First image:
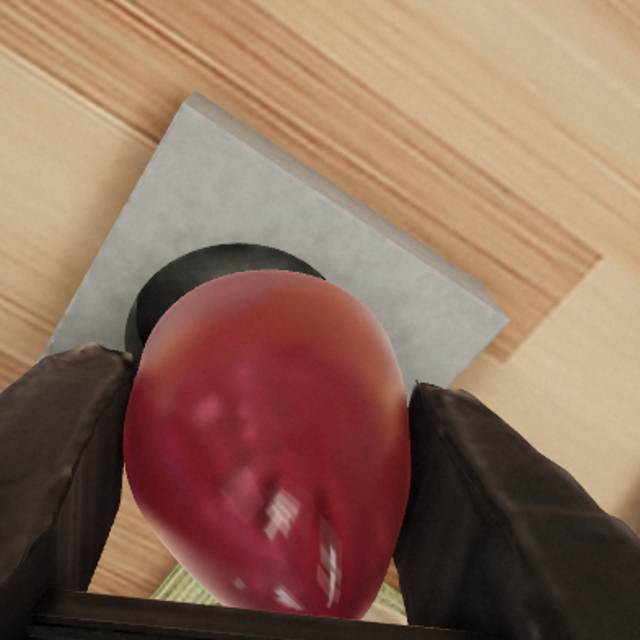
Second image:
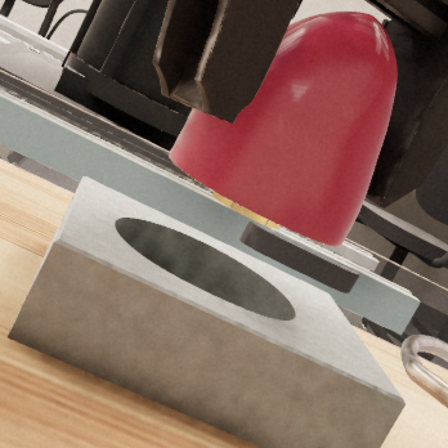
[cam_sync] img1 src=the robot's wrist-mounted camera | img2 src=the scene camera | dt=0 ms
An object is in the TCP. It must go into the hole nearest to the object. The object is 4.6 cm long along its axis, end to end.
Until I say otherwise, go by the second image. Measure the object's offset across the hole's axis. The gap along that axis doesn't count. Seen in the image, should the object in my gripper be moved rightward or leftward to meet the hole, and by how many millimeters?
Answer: Leftward, 2.5 mm

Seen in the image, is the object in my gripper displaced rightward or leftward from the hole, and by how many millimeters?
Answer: Rightward, 2.5 mm

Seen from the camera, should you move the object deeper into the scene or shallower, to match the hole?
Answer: Shallower
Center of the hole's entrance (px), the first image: (238, 349)
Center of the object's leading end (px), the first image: (267, 385)
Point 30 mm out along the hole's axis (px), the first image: (228, 444)
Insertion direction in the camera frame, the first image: [0.02, -0.44, 0.90]
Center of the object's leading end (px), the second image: (254, 199)
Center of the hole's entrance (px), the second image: (206, 266)
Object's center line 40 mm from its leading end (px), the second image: (344, 30)
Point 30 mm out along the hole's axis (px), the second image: (272, 140)
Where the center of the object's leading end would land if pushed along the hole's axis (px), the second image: (219, 266)
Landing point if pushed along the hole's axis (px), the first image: (268, 338)

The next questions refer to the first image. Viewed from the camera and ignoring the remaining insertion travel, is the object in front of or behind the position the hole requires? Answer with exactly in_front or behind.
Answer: in_front
